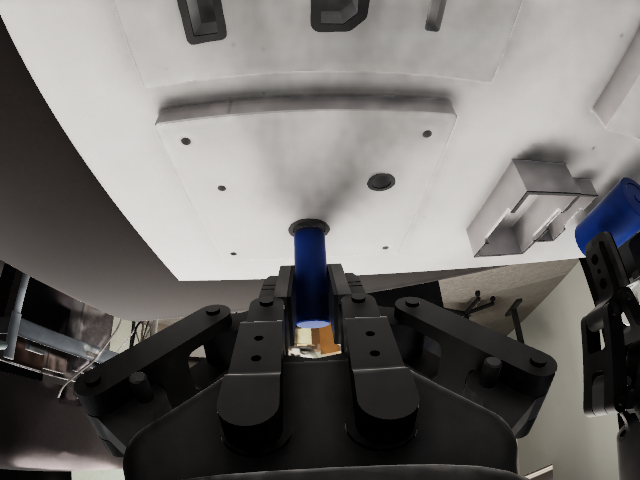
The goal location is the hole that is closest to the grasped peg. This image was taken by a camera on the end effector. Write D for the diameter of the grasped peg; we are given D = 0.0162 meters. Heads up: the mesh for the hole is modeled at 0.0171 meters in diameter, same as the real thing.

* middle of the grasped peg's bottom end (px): (309, 233)
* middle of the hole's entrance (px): (309, 230)
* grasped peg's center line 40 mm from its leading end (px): (312, 306)
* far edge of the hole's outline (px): (309, 238)
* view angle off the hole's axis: 59°
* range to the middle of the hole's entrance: 17.2 cm
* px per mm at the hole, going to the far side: 1.0
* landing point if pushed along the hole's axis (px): (309, 232)
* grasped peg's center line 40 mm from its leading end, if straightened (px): (312, 305)
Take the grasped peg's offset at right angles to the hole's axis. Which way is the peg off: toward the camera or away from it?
Away from the camera, 2.6 mm.
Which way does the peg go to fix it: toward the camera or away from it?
Toward the camera, 2.6 mm.
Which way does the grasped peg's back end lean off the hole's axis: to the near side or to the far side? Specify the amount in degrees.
far side, 2°
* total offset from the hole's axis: 2.6 mm
